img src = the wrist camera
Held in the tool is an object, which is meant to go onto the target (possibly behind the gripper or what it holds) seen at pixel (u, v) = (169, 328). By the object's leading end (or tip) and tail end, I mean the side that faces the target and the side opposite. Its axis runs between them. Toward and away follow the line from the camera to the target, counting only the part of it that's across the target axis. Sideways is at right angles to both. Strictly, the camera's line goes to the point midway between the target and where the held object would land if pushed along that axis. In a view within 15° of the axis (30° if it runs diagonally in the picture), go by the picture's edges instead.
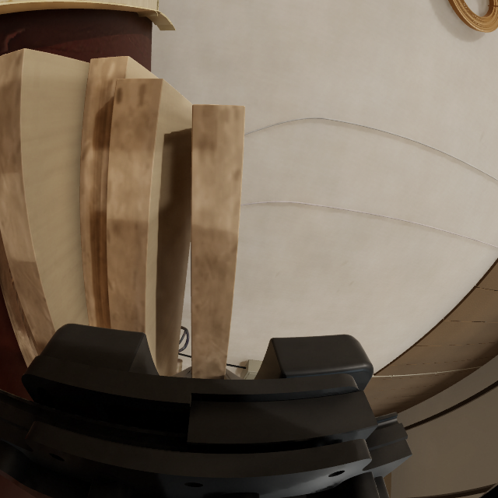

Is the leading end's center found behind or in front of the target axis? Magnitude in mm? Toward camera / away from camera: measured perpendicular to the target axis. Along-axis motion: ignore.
Can't tell exactly from this view: somewhere between 2.0 mm behind and 22.0 mm behind. A closer look or another angle would help.
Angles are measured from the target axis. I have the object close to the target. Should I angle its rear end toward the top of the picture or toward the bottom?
Bottom
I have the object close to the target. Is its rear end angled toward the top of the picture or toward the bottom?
Top
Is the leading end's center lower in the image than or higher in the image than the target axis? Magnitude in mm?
higher, 0.6 mm
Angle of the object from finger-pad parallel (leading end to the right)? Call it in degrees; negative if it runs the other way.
-89
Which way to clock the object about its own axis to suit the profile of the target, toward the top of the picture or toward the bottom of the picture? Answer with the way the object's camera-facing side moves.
up
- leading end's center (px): (199, 332)
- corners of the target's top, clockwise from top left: (163, 76), (206, 115), (174, 387), (150, 472)
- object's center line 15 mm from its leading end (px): (220, 334)
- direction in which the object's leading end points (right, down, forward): [-1.00, -0.04, 0.05]
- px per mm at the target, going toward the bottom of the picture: 1.4
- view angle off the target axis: 82°
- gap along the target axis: 19.9 mm
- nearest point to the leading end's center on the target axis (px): (198, 333)
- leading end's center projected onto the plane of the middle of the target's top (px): (171, 327)
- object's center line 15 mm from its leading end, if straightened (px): (220, 336)
